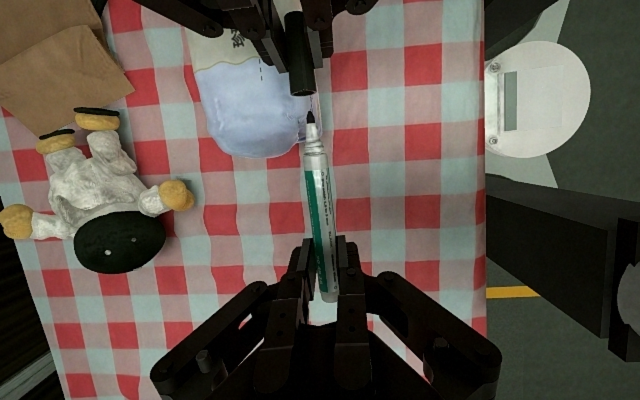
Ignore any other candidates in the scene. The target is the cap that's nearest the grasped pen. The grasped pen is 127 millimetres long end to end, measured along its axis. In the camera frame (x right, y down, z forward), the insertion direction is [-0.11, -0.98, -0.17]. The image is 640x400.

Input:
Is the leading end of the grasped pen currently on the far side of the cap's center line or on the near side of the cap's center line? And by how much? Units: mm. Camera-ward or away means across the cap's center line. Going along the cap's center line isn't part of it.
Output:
Unclear from this view: probably between 8 mm to the near side and 4 mm to the far side. I'd look again from closer, or from another side.

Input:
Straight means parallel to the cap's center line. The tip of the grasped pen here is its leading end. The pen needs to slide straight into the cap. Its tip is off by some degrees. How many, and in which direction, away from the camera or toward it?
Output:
2 degrees, toward the camera.

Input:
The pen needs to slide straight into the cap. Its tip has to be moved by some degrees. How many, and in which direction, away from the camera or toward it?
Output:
2 degrees, away from the camera.
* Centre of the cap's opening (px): (303,93)
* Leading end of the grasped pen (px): (309,110)
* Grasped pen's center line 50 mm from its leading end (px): (319,191)
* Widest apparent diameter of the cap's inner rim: 21 px
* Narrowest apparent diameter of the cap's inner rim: 4 px
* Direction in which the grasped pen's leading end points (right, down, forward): [-0.12, -0.97, -0.21]
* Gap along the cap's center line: 11 mm
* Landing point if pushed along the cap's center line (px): (307,91)
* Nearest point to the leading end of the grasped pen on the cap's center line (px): (305,112)
